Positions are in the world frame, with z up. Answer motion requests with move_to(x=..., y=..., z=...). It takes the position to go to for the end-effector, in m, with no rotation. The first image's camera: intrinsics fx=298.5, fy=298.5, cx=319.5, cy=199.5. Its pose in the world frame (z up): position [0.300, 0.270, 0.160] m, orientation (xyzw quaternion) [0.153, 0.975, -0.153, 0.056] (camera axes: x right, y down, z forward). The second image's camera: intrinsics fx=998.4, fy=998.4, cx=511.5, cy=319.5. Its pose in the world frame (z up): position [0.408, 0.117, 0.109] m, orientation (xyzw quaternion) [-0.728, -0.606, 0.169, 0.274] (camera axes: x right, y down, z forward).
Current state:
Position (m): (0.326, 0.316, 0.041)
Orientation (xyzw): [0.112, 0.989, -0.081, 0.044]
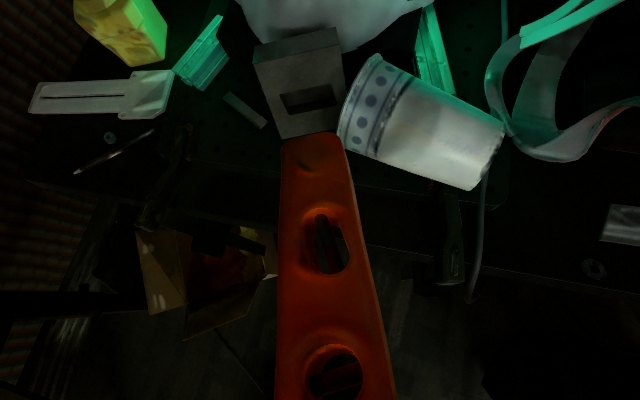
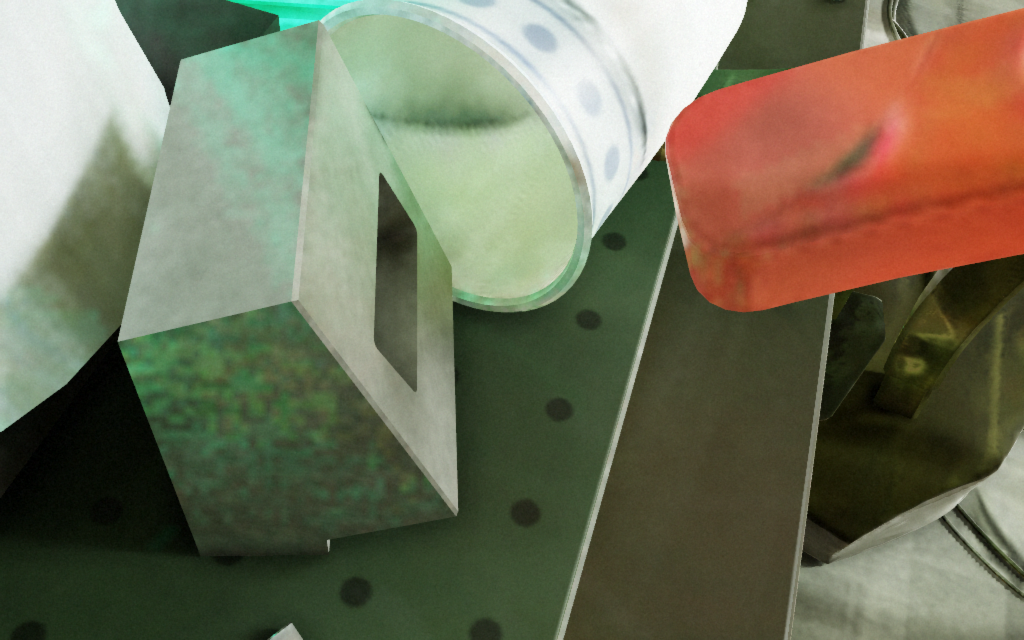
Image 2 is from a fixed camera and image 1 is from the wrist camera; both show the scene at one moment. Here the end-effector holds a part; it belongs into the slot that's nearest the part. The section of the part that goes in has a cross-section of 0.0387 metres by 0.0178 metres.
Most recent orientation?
[0.112, 0.989, -0.081, 0.044]
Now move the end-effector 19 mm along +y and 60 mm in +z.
move_to(x=0.326, y=0.335, z=0.101)
